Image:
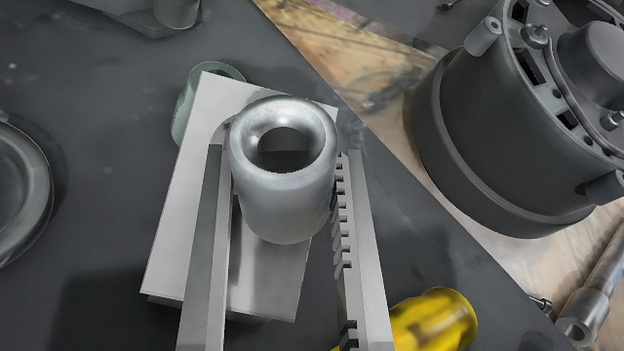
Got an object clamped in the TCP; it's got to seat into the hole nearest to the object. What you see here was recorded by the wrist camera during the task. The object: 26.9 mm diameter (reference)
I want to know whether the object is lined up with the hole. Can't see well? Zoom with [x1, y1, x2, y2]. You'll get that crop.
[130, 0, 440, 310]
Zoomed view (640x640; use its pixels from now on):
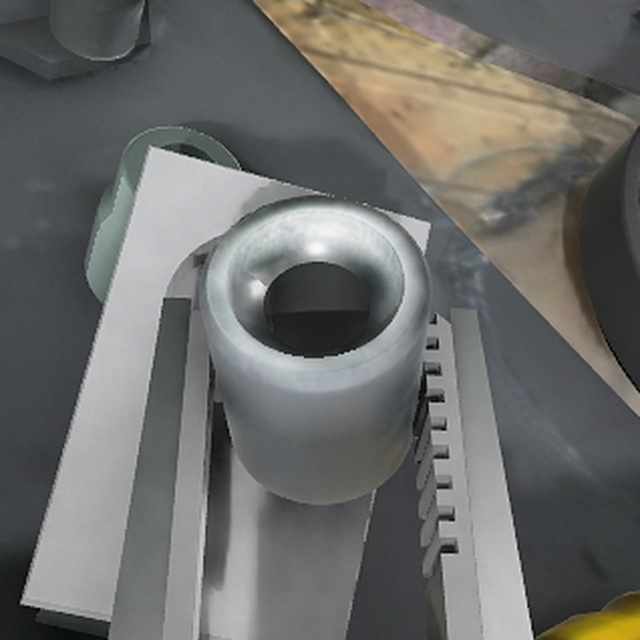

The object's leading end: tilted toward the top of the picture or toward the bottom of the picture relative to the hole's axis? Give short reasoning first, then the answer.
Leading end at (322, 417)
30 mm back along its center line: (316, 303)
If it were straight, that would be at (360, 385)
The difference has a component of 84.2 px toward the top of the picture
At about 8.35 px/mm, that's 84.2 / 8.35 = 10.1 mm
Its rear end leans asin(10.1 / 30) = 20° that way, so its leading end points toward the bottom of the picture
=> down

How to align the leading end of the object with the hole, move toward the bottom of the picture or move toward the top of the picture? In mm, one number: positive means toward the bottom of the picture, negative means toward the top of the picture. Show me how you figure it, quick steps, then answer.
Leading end at (322, 417), hole at (256, 318)
Gap along the axis ≈ 9.7 mm
Pushed straight in, it lands at (313, 425)
Its miss has a component of 104.7 px toward the bottom of the picture
Scale that way ≈ 6.32 px/mm
Offset = 104.7 / 6.32 = 16.6 mm
=> -16.6

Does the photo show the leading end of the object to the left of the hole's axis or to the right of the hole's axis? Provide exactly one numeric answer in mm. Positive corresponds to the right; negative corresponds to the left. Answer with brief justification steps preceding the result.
Leading end at (322, 417), hole at (256, 318)
Gap along the axis ≈ 9.7 mm
Pushed straight in, it lands at (313, 425)
Its miss has a component of 58.7 px to the right
Scale that way ≈ 6.41 px/mm
Offset = 58.7 / 6.41 = 9.2 mm
=> +9.2

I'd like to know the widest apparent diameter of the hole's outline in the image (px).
187

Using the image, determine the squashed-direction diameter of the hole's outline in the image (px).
179

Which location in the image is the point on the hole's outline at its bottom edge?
(254, 411)

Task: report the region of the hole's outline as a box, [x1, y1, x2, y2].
[162, 229, 347, 410]

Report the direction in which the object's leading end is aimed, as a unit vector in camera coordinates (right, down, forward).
[-0.03, 0.50, 0.86]

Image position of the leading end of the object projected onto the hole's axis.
(262, 304)

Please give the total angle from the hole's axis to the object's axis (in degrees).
22
